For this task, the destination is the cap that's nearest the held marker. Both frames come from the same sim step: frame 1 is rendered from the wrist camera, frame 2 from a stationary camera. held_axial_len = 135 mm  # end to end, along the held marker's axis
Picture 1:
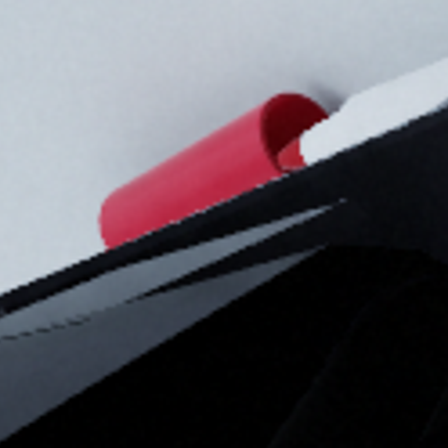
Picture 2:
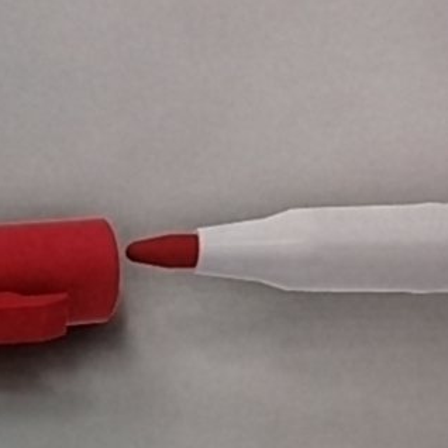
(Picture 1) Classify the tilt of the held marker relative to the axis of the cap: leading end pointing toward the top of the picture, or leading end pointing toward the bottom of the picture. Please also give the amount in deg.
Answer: Up, 7°
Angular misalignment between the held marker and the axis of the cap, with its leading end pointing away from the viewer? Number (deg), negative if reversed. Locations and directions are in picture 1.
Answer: 3
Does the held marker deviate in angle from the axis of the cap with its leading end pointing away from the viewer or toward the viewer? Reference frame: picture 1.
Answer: Away
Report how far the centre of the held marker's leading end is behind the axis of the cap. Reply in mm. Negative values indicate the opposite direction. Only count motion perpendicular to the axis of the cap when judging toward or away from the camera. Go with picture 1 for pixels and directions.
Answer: -4.6
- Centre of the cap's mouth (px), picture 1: [301, 138]
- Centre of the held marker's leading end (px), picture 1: [281, 160]
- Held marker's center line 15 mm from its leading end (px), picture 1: [368, 133]
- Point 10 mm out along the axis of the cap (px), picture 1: [354, 107]
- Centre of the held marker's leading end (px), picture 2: [125, 251]
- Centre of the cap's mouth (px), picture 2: [104, 269]
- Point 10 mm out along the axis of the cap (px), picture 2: [201, 261]
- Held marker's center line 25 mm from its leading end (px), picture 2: [393, 248]
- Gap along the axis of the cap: 0.9 mm
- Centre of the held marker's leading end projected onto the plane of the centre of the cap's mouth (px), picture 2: [116, 252]
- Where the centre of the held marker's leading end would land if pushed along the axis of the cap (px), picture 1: [277, 162]
